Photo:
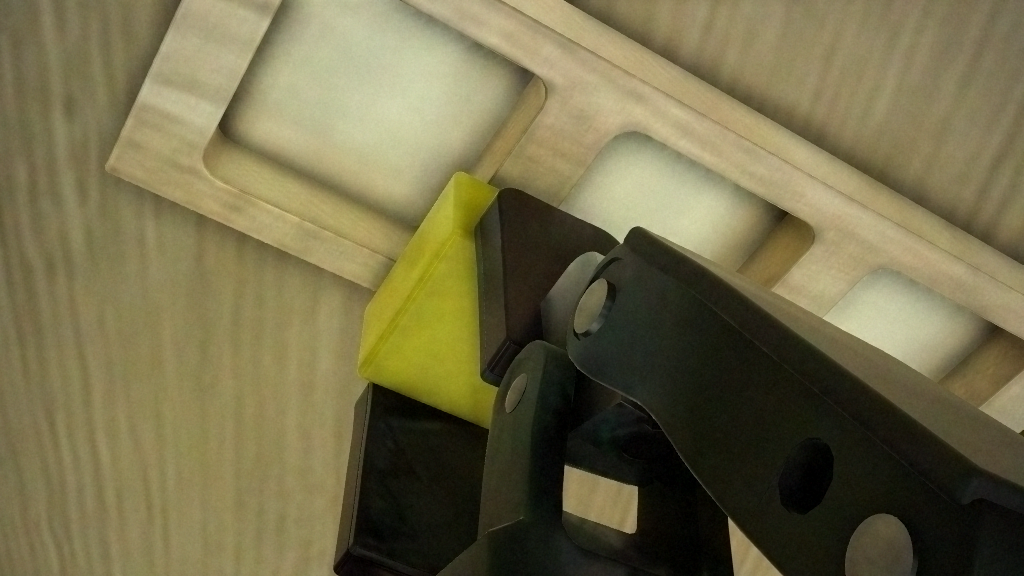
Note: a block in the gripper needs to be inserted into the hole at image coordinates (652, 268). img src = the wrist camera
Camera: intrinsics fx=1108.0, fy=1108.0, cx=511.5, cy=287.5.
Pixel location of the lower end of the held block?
(493, 280)

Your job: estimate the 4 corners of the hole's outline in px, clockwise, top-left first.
(624, 121), (825, 232), (675, 390), (486, 303)

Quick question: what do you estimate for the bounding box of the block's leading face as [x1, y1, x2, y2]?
[363, 166, 628, 378]

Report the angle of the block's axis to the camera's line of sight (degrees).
37

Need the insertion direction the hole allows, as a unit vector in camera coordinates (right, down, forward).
[-0.03, -0.61, 0.79]

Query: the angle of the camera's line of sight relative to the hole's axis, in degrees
38

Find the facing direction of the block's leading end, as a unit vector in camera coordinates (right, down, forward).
[-0.02, -0.61, 0.79]

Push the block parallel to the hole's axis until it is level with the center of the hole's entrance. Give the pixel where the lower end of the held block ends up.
(493, 276)

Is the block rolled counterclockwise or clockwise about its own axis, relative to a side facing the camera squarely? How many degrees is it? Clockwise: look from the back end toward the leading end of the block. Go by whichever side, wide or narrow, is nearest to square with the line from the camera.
31° clockwise

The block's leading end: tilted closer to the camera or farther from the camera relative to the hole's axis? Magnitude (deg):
0°
